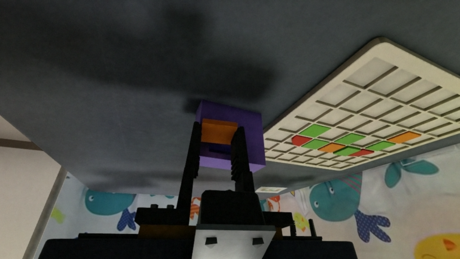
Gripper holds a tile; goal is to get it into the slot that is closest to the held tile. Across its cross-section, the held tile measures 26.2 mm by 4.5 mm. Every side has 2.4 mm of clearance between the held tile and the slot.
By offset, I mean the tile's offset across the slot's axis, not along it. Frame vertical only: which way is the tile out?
Toward the top

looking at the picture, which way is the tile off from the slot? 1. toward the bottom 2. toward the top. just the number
2

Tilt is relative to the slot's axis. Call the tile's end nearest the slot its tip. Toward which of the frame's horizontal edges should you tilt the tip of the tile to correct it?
Toward the top edge

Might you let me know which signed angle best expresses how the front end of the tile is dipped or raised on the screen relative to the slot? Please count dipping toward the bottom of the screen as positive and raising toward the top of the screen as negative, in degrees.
+6°

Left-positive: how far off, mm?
12.7 mm

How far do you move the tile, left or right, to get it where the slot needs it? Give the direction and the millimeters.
12.7 mm right

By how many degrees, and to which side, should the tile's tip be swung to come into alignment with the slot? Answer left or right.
11 degrees, left

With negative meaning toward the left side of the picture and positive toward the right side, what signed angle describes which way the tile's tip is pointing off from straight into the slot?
+11°

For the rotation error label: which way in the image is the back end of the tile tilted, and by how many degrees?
Left, 11°
